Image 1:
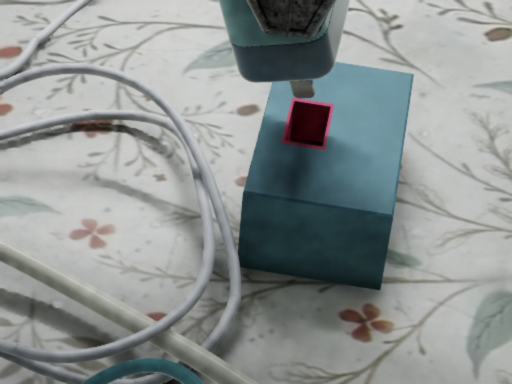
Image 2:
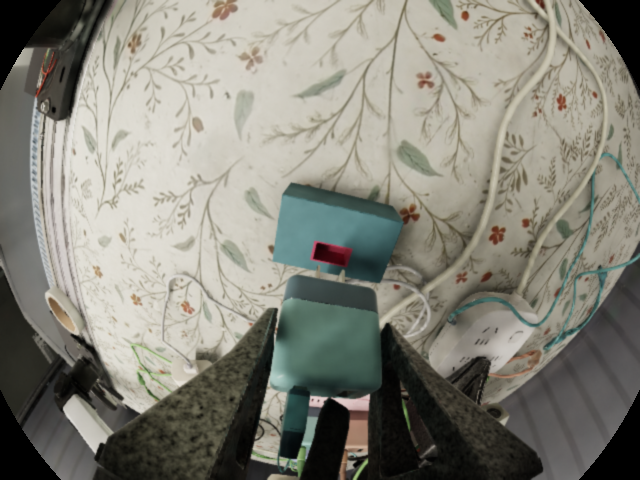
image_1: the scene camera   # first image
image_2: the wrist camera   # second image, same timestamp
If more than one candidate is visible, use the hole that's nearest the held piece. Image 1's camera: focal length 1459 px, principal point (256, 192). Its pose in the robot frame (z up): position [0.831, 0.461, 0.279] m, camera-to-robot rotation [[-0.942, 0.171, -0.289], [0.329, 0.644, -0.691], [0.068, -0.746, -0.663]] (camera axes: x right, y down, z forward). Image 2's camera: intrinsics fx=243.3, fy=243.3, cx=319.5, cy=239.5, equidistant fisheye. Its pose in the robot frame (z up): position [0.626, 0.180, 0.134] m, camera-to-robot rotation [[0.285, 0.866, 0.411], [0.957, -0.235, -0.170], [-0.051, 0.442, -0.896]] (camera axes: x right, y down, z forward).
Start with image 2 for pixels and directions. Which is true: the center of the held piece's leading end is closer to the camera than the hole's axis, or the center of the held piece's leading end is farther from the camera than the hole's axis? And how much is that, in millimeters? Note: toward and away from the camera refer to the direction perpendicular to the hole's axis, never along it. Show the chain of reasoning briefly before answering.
Image 2: leading end at (329, 269), hole at (331, 254)
Image 1: leading end at (308, 83), hole at (308, 123)
Let g be the gap along the axis, d the offset away from image 2's camera, and s the offset to the right in image 2
s ≈ -0.5 mm
In image 2 it looks 8.0 mm out along the axis: 0.49 g + 0.87 d = 8.0
In image 1 it looks 11.3 mm out along the axis: 0.78 g - 0.09 d - 0.62 s = 11.3
Solving: g = 14.2 mm, d = 1.2 mm
Final answer: 1.2 mm farther
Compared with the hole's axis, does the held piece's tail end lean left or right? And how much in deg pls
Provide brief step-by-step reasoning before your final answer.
Leading end at (329, 269)
50 mm back along its center line: (324, 364)
If it were straight, that would be at (327, 346)
The difference has a component of 2.1 px left
At about 2.68 px/mm, that's 2.1 / 2.68 = 0.8 mm
Its tail end leans asin(0.8 / 50) = 1° that way, so its leading end points right
Final answer: 1° left
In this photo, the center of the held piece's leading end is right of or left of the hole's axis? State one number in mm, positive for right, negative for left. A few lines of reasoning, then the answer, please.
Leading end at (329, 269), hole at (331, 254)
Gap along the axis ≈ 14.2 mm
Pushed straight in, it lands at (330, 256)
Its miss has a component of 0.8 px left
Scale that way ≈ 1.77 px/mm
Offset = 0.8 / 1.77 = 0.5 mm
Final answer: -0.5
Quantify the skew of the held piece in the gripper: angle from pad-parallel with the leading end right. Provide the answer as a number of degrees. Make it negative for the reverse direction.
-1
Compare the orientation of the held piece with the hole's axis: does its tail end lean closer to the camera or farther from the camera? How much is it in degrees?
16° farther
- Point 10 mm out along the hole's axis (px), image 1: (311, 96)
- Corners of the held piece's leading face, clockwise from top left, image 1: (302, 68), (323, 67), (315, 98), (294, 99)
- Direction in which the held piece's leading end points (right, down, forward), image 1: [0.22, 0.73, 0.65]
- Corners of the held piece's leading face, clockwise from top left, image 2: (317, 263), (344, 268), (341, 275), (315, 270)
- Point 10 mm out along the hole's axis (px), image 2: (330, 263)
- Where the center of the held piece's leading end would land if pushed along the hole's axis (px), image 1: (304, 122)
